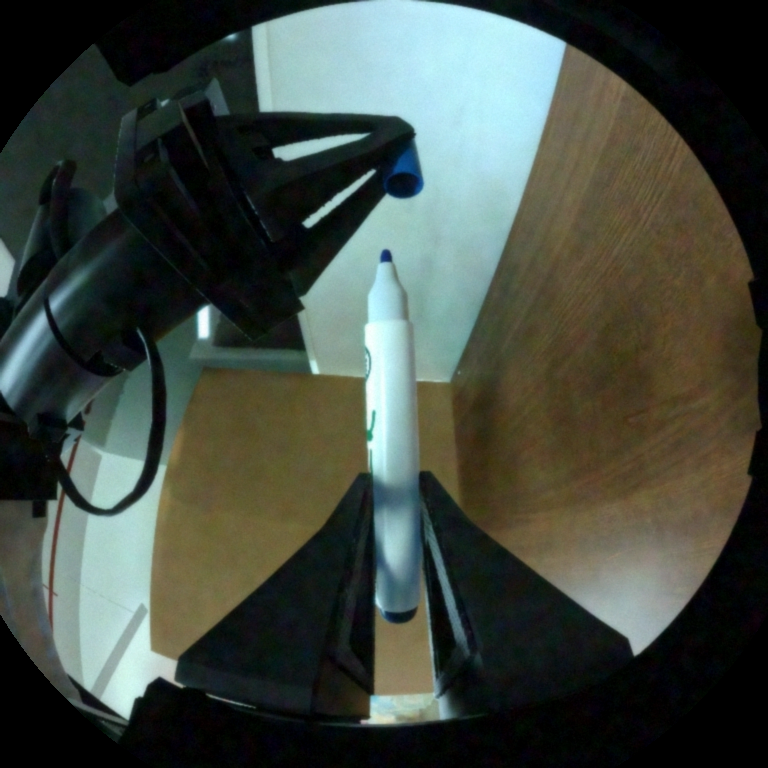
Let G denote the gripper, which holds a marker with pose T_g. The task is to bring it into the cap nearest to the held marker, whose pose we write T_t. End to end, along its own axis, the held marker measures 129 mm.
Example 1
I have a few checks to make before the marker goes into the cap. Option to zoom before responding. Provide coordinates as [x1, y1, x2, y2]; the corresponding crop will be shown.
[300, 100, 500, 300]
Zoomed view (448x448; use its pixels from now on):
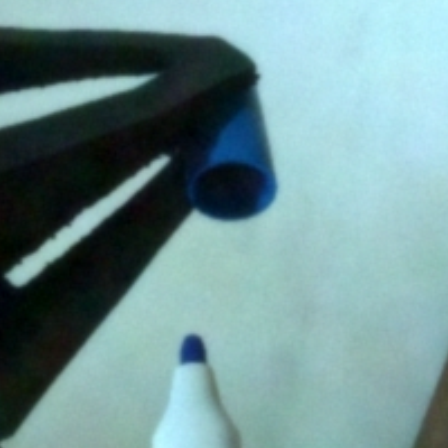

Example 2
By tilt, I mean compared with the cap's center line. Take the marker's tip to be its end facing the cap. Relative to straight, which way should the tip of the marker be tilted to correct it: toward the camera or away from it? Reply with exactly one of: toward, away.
away

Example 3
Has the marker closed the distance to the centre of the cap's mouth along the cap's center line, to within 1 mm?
no
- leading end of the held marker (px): [192, 334]
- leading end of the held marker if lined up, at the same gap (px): [244, 315]

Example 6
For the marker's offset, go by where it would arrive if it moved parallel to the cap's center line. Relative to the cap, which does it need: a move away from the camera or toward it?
toward

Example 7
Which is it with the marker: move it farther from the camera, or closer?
Move it closer to the camera, 4 mm.
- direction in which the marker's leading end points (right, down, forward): [-0.03, -1.00, 0.07]
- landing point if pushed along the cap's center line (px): [186, 209]
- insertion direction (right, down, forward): [-0.03, -0.98, 0.20]
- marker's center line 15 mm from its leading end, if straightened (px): [195, 417]
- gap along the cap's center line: 28 mm
